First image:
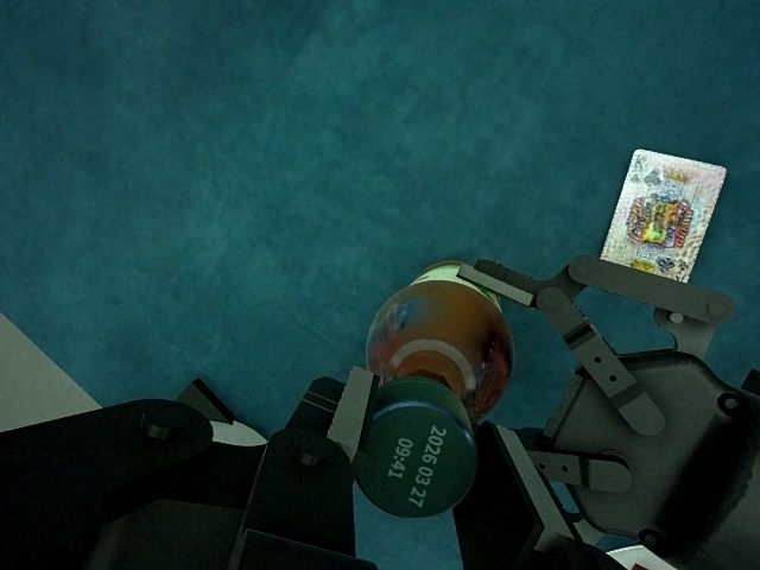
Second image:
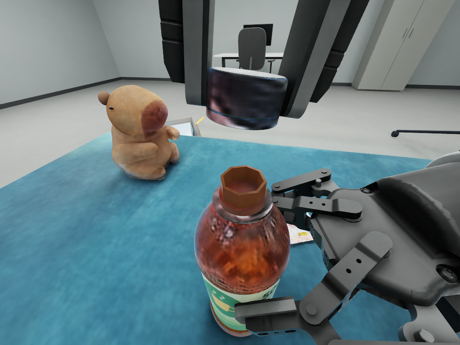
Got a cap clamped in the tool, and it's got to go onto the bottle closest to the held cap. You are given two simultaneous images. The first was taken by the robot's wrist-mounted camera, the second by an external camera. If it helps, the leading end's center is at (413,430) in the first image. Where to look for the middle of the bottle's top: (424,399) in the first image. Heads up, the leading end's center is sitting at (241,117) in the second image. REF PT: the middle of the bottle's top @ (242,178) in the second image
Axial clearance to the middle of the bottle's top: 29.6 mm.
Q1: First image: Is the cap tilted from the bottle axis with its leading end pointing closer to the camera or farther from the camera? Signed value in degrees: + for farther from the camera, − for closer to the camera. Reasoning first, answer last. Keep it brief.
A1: If it were straight, the cap would be seen about 27° from end-on
It's seen about 25° from end-on
Its rear end leans 27 - 25 = 2° closer to the camera, so its leading end points farther from the camera
=> +2
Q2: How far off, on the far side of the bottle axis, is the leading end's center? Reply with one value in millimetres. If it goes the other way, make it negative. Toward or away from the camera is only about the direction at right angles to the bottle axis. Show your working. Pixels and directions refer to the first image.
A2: The first image: leading end at (413,430), bottle at (424,399)
The second image: leading end at (241,117), bottle at (242,178)
Let g be the gap along the axis, d the offset away from the first image's camera, and s the offset to the right in the first image
s ≈ -0.6 mm
In the first image it looks 8.2 mm out along the axis: 0.38 g + 0.92 d + 0.01 s = 8.2
In the second image it looks 24.6 mm out along the axis: 0.76 g - 0.63 d + 0.16 s = 24.6
Solving: g = 29.7 mm, d = -3.4 mm
=> -3.4
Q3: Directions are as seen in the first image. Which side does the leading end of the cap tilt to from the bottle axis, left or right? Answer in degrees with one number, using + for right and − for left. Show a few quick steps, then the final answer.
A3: Leading end at (413,430)
10 mm back along its center line: (413,449)
If it were straight, that would be at (407,449)
The difference has a component of 5.9 px right
At about 4.4 px/mm, that's 5.9 / 4.4 = 1.3 mm
Its rear end leans asin(1.3 / 10) = 7° that way, so its leading end points left
=> -7
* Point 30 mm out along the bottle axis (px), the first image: (411,443)
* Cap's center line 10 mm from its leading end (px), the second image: (245,89)
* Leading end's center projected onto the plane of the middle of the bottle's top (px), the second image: (240,174)
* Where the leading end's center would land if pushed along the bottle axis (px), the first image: (425,388)
